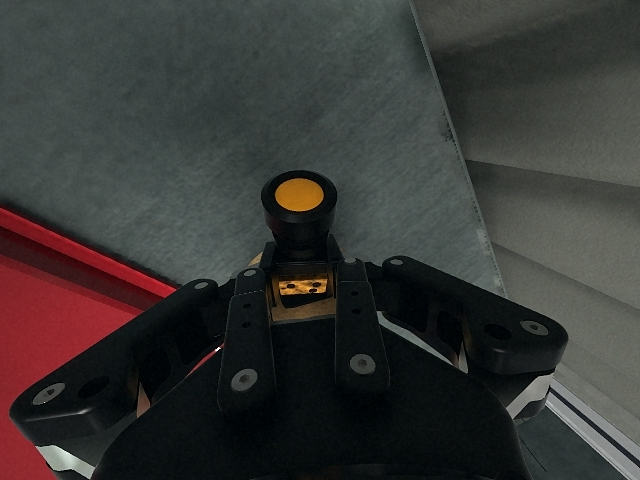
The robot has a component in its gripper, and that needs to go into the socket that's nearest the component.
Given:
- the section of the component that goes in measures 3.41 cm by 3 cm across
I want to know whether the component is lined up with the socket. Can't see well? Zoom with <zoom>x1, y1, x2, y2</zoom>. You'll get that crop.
<zoom>150, 110, 430, 390</zoom>
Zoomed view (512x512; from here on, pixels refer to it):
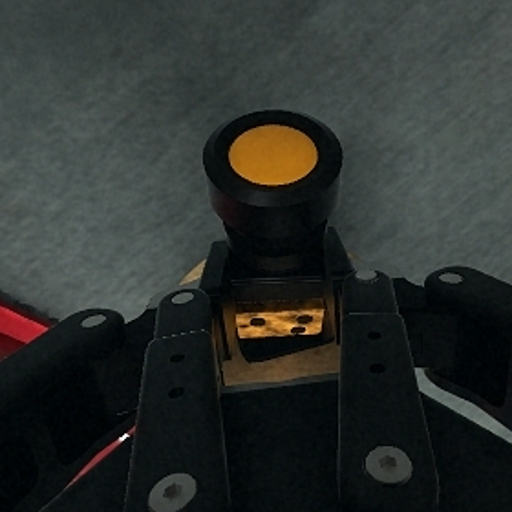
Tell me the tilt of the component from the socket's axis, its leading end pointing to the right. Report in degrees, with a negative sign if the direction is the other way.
-1
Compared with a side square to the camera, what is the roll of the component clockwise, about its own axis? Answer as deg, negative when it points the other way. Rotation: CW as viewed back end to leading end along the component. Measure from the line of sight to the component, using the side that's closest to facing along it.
-1
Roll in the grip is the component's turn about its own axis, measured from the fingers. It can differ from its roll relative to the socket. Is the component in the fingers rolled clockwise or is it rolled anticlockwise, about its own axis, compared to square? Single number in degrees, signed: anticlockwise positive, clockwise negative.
-2
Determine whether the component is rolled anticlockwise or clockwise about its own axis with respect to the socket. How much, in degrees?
Clockwise, 13°
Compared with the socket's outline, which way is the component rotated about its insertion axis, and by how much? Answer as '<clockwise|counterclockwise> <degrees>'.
clockwise 13
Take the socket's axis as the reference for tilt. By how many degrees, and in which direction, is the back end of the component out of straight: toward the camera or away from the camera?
13°, toward the camera
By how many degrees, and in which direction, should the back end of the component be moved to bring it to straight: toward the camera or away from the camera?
13°, away from the camera
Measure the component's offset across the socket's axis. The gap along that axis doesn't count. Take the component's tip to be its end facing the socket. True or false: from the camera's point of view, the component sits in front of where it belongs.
True
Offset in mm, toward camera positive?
5.2 mm
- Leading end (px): (278, 294)
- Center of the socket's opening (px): (280, 309)
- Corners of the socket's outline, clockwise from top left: (227, 285), (306, 267), (338, 336), (247, 361)
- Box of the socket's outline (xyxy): [227, 267, 338, 361]
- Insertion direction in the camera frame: [0.00, 0.75, 0.66]
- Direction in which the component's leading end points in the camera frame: [-0.04, 0.59, 0.81]
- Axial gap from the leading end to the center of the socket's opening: 14.9 mm
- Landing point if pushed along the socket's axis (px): (280, 320)
